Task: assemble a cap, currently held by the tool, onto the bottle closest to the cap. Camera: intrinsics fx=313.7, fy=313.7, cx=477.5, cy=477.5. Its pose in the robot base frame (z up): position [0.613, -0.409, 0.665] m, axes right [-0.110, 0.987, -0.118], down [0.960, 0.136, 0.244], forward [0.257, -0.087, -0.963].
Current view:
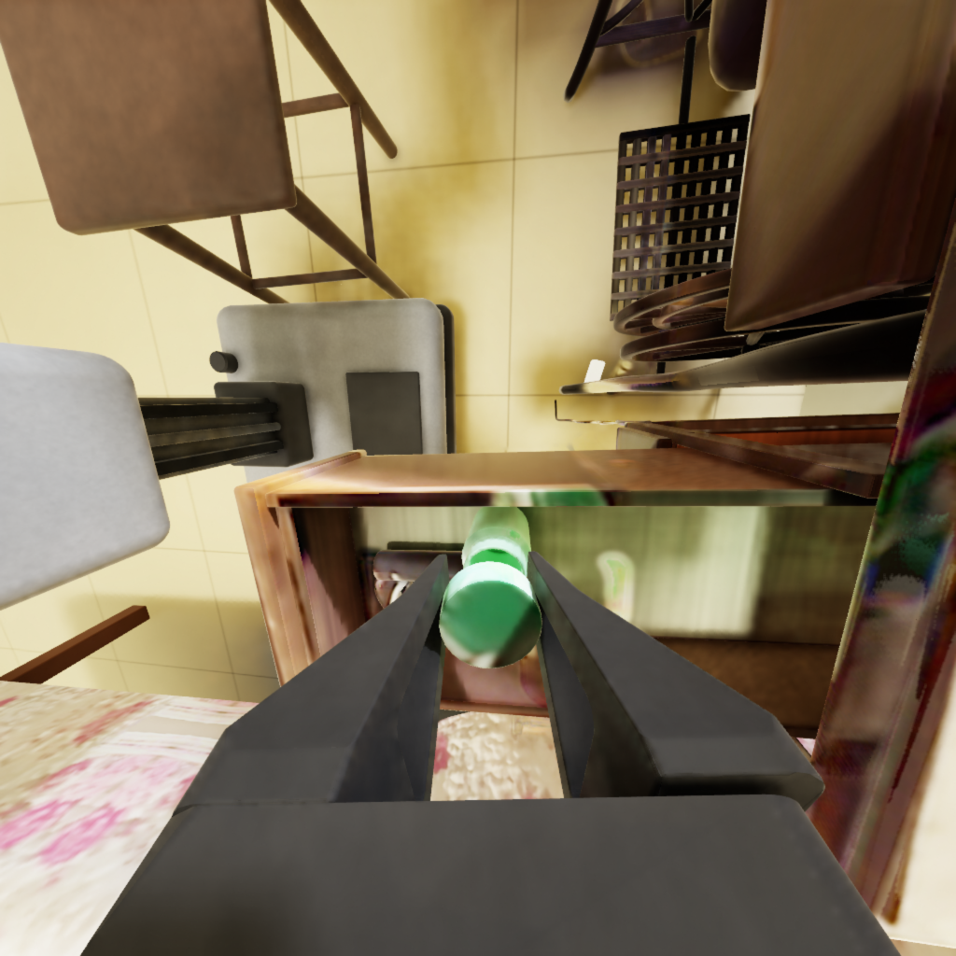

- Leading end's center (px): x=489, y=602
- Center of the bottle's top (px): x=494, y=575
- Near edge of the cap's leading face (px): x=494, y=560
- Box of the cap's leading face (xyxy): [443, 561, 535, 641]
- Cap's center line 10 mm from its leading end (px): x=490, y=624

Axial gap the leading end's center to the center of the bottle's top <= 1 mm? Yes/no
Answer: No
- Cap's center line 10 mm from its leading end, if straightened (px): x=486, y=624
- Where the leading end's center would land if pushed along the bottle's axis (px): x=494, y=567

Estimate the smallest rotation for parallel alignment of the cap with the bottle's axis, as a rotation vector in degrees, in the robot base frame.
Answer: [7, 2, 0]

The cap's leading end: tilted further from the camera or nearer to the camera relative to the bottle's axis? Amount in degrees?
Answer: 2 degrees further

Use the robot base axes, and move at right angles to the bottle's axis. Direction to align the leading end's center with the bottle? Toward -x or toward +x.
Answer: +x

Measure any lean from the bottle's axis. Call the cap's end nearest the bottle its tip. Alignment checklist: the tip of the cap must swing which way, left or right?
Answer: right

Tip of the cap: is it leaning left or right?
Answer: Left.

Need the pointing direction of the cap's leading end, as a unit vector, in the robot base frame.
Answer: [0.03, -0.12, -0.99]

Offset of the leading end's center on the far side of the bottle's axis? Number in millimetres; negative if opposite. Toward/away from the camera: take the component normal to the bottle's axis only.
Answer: -3.3

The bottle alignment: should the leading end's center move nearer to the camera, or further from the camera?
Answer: Further
